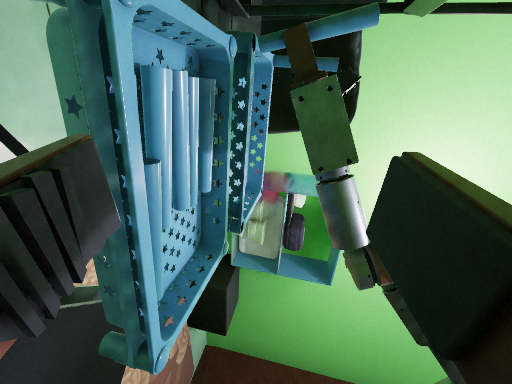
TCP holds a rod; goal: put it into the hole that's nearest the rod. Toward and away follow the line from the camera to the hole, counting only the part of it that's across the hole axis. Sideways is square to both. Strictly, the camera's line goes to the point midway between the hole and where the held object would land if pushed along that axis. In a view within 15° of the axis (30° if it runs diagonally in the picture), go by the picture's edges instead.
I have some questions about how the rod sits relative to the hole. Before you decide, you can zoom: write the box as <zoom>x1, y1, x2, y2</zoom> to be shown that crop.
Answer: <zoom>220, 10, 320, 110</zoom>
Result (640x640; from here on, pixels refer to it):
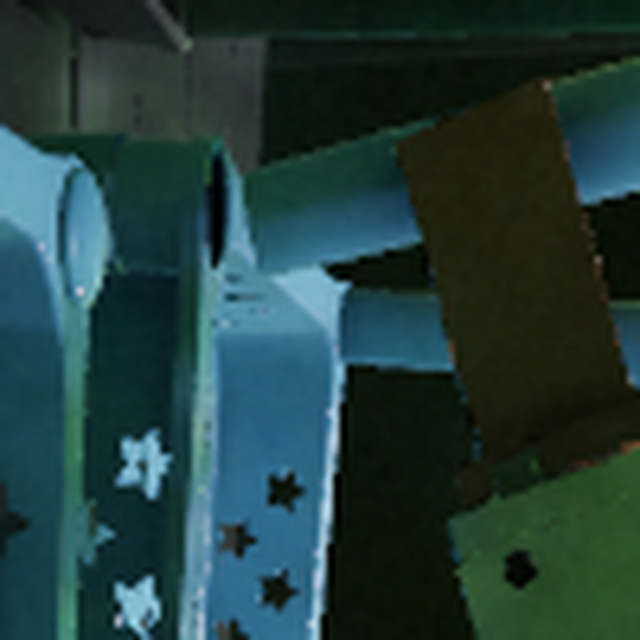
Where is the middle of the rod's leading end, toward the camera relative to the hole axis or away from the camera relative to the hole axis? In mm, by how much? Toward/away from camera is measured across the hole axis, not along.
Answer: Unclear from this view: somewhere between 10.0 mm toward and 13.0 mm away. I'd look again from closer, or from another side.
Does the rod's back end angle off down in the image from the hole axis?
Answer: No
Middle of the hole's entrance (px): (217, 208)
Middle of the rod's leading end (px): (249, 228)
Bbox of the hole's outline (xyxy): [206, 147, 229, 267]
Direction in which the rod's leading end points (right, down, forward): [-0.97, 0.12, 0.22]
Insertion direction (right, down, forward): [-0.98, -0.15, 0.17]
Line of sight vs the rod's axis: 83°
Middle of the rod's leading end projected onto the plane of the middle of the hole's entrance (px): (213, 226)
